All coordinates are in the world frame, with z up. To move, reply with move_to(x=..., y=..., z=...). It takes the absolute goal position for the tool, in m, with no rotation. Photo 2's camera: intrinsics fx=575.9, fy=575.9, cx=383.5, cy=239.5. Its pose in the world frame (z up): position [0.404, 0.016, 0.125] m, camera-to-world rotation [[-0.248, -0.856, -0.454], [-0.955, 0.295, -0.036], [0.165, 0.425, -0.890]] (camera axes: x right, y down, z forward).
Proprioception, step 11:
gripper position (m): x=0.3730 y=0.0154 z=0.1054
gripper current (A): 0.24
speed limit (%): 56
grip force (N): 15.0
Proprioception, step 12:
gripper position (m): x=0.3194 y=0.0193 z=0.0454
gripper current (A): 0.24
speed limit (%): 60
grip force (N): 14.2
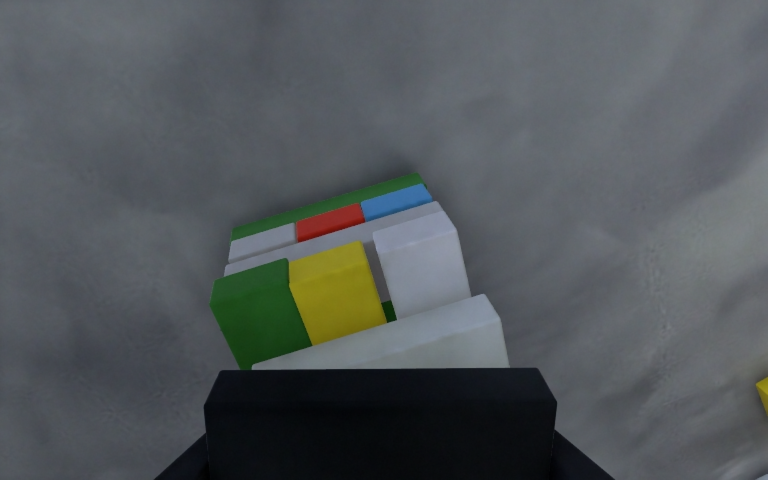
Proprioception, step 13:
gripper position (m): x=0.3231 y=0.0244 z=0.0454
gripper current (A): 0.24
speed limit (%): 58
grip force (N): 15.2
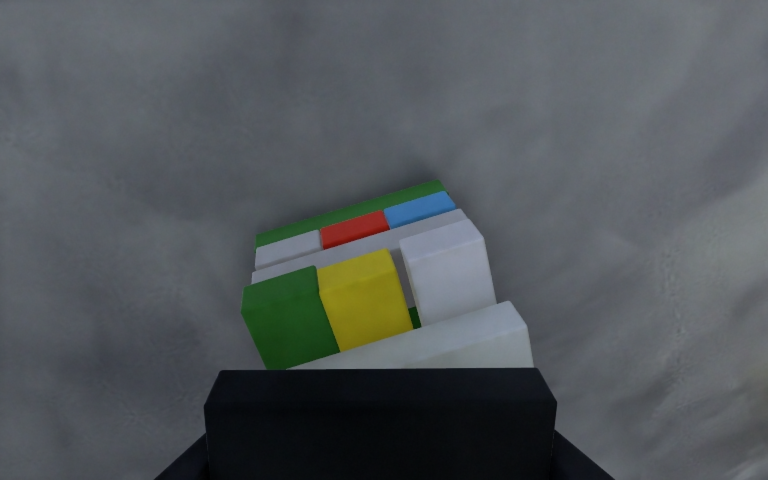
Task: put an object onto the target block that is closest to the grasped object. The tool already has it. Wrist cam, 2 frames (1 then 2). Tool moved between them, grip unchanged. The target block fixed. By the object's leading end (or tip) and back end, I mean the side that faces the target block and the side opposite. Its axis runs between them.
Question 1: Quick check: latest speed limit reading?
58%
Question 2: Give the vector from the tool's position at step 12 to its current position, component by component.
x=0.0037 y=0.0051 z=0.0000
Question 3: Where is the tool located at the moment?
x=0.3231 y=0.0244 z=0.0454
